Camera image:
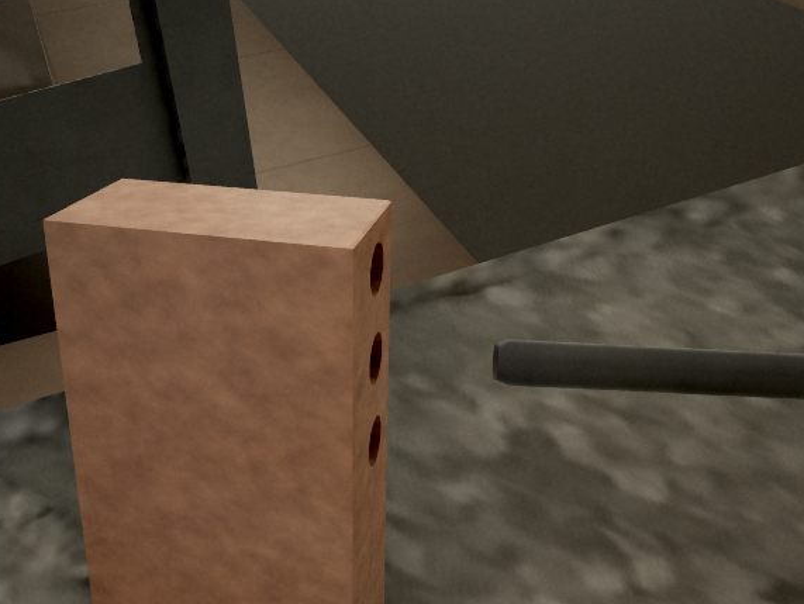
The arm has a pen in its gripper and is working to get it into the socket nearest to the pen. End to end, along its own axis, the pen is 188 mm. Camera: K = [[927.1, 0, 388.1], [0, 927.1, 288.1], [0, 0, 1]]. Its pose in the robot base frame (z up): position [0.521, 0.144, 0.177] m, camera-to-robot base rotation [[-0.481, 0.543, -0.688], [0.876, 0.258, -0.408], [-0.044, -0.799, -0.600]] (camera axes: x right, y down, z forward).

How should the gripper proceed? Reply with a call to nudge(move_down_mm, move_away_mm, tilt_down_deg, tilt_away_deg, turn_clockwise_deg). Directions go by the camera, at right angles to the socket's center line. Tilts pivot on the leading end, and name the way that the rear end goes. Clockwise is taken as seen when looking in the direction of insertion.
nudge(1.6, 1.8, 4, -14, 0)

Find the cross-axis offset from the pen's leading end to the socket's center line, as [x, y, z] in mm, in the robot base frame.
[-0.2, -0.1, -2.4]

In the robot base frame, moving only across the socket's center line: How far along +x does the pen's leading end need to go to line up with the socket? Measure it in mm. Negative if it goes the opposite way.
-0.2

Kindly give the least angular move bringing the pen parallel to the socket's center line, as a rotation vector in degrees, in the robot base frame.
[6, 2, -13]

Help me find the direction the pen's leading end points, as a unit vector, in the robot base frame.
[0.48, -0.87, 0.11]

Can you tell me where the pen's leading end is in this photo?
(495, 362)

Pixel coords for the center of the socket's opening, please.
(375, 358)

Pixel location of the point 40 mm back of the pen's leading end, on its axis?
(738, 373)

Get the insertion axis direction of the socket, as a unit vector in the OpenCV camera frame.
[-0.97, -0.10, 0.20]

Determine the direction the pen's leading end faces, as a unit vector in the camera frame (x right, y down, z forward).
[-1.00, -0.05, -0.05]

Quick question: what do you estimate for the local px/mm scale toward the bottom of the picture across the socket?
6.0

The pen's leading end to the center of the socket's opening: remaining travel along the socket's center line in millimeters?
20.0 mm

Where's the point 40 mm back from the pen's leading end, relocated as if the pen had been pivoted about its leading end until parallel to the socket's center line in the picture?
(757, 392)

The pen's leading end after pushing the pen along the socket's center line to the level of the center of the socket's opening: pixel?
(374, 348)

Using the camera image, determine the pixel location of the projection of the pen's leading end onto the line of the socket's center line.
(495, 372)
